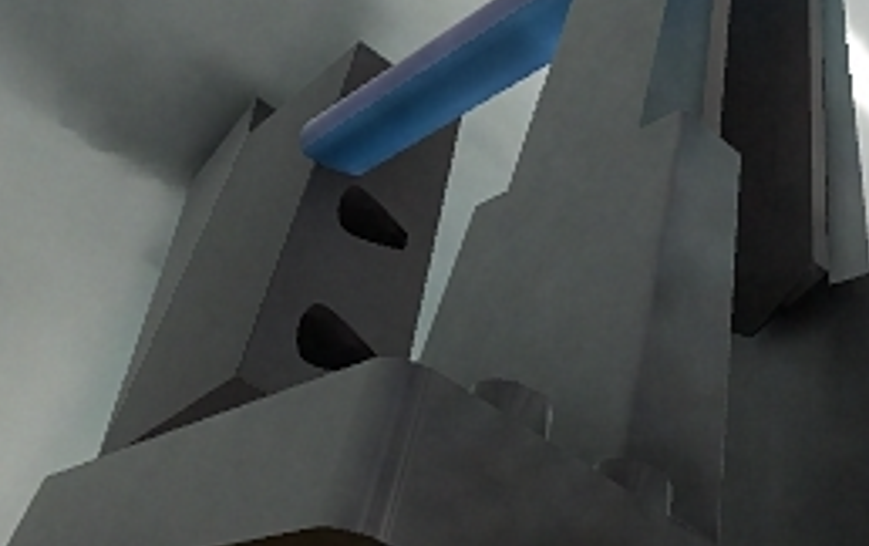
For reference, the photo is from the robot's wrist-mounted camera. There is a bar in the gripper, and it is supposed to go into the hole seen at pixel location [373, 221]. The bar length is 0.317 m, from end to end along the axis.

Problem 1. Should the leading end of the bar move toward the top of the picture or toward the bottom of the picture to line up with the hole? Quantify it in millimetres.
14.4 mm down
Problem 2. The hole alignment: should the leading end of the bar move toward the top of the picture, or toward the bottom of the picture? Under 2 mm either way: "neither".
Down
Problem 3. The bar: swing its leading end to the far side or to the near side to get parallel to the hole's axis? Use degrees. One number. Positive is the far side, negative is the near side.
-6
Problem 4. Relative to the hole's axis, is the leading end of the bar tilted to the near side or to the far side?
Far side
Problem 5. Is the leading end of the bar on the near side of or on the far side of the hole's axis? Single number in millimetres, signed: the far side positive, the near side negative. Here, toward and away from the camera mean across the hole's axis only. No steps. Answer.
-1.1
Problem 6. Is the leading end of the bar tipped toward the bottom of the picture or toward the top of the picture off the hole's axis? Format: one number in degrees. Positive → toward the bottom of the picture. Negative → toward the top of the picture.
-4
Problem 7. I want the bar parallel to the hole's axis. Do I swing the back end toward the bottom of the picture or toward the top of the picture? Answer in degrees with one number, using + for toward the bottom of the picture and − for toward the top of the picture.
-4
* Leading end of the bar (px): [331, 150]
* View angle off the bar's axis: 39°
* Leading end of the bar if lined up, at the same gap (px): [381, 216]
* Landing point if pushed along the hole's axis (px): [323, 156]
